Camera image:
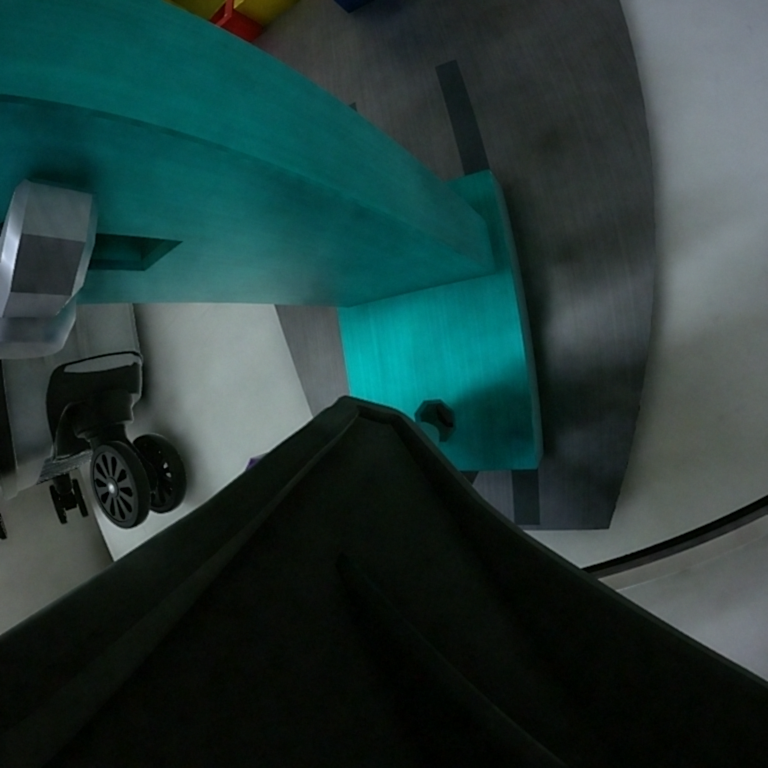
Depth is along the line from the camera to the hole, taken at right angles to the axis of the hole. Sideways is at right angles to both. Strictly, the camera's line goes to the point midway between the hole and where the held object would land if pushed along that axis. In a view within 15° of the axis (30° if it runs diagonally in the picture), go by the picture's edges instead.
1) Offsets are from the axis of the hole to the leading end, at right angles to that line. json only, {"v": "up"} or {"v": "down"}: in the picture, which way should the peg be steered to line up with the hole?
{"v": "up"}

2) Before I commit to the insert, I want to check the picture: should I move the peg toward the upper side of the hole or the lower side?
Move it toward the upper side in the picture.

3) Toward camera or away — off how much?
3 mm away from the camera.

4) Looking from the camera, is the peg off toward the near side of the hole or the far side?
Far side

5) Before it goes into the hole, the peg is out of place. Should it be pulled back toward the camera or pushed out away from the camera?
Pulled back
